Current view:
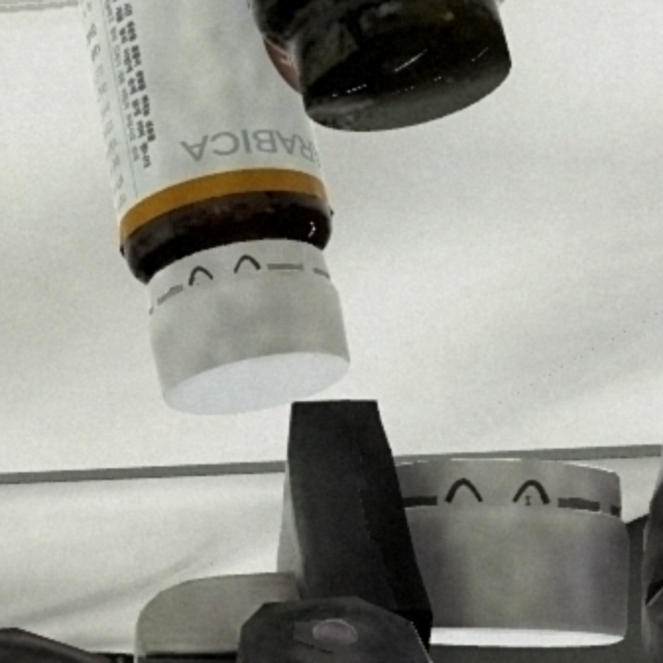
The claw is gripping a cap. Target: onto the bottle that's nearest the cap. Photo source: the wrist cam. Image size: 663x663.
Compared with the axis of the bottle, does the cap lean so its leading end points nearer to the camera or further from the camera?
Nearer
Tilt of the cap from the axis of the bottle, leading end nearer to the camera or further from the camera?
Nearer
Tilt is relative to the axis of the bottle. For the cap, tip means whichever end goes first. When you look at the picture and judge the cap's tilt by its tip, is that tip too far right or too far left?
The tip is too far right.
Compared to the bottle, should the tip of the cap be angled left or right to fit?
Left.
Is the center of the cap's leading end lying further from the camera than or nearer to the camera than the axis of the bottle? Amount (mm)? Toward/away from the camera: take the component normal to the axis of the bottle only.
Further, 6.0 mm
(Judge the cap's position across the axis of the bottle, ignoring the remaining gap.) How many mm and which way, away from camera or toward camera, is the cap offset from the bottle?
6.0 mm away from the camera.
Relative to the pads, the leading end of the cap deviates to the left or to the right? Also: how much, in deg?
0°
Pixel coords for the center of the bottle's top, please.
[407, 86]
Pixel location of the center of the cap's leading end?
[494, 475]
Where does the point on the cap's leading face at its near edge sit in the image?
[487, 457]
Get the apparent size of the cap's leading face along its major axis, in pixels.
249 px
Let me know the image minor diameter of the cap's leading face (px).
33 px
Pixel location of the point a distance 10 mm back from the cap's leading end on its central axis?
[494, 595]
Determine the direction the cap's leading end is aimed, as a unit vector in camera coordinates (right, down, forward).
[0.03, -0.97, 0.22]
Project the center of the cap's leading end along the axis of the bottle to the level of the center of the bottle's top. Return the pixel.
[410, 113]
